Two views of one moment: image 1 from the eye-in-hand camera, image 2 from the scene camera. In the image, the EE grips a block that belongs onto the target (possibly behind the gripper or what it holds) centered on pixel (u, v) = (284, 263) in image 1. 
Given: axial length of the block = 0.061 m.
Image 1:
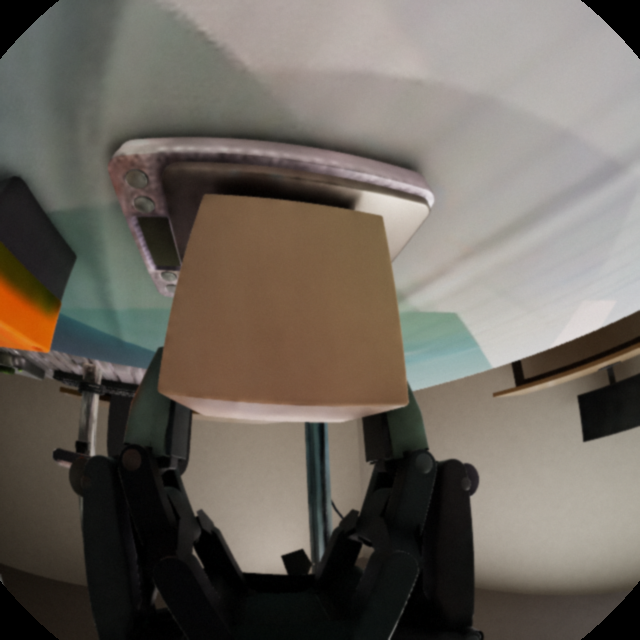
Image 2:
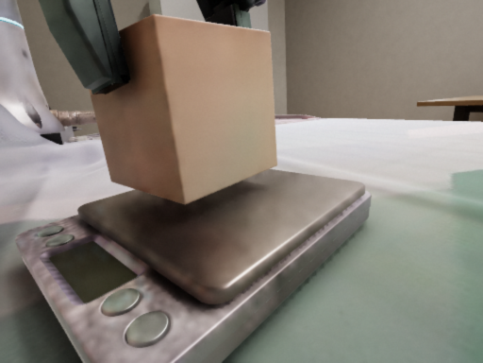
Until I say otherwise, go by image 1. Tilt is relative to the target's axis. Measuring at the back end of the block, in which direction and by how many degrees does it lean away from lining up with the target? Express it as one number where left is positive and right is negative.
+2°
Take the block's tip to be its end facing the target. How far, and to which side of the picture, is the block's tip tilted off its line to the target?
2° to the right
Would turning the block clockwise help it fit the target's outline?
Yes.
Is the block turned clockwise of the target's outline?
No.
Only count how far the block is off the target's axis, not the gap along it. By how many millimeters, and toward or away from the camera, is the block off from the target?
17.1 mm toward the camera.
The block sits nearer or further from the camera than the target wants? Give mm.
Nearer, 17.1 mm.
